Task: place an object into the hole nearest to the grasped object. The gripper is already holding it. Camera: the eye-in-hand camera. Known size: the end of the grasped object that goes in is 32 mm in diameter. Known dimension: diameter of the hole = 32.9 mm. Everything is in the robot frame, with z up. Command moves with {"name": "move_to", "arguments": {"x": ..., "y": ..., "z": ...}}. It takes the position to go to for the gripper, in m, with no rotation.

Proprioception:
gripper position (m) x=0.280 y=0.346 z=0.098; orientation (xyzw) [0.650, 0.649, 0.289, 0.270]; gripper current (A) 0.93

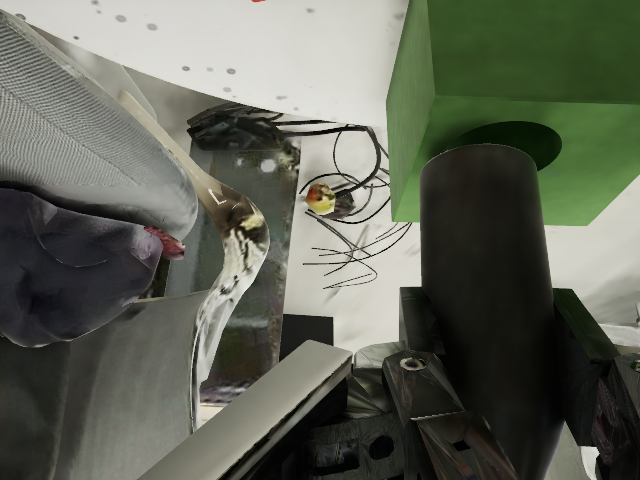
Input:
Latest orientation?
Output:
[0.650, 0.649, 0.289, 0.270]

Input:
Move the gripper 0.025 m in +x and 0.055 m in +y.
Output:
{"name": "move_to", "arguments": {"x": 0.305, "y": 0.401, "z": 0.098}}

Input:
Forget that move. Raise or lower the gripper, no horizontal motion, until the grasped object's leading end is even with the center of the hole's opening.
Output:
{"name": "move_to", "arguments": {"x": 0.280, "y": 0.346, "z": 0.092}}
